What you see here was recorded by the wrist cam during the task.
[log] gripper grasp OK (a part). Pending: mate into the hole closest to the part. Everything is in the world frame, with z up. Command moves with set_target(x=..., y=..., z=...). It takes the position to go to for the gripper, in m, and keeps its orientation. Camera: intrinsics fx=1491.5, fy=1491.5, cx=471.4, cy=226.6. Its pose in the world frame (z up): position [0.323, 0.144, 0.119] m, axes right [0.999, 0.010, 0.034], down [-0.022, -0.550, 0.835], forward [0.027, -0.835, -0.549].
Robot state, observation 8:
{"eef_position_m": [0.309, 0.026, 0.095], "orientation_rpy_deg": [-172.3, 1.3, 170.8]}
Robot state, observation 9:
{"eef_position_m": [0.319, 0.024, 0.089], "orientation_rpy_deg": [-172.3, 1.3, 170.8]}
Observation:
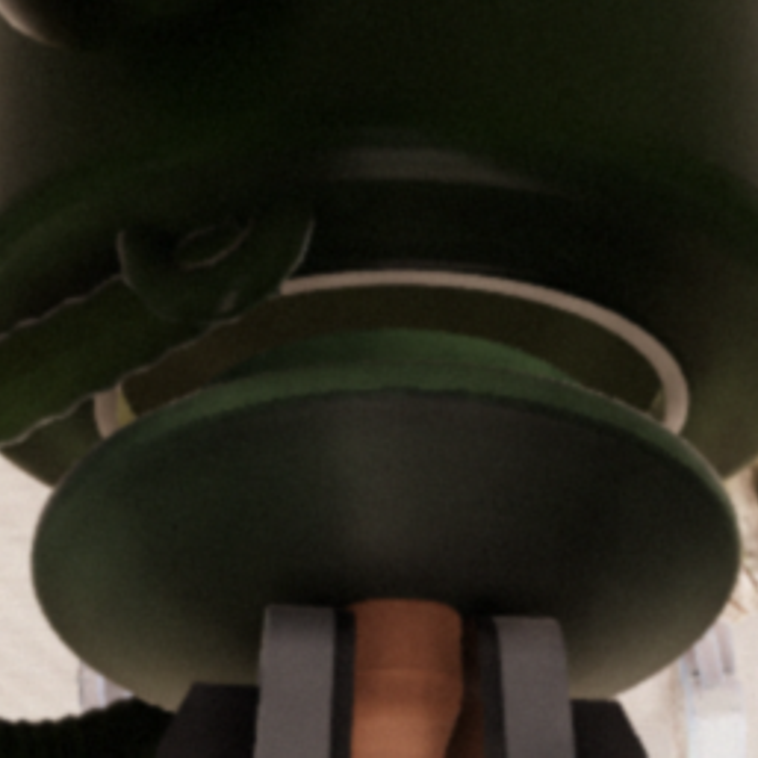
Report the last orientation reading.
[-172.3, 1.3, 170.8]
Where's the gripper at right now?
[0.319, 0.024, 0.089]
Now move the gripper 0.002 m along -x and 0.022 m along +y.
set_target(x=0.317, y=0.046, z=0.089)
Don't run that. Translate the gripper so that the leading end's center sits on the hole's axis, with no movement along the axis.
set_target(x=0.319, y=0.021, z=0.089)
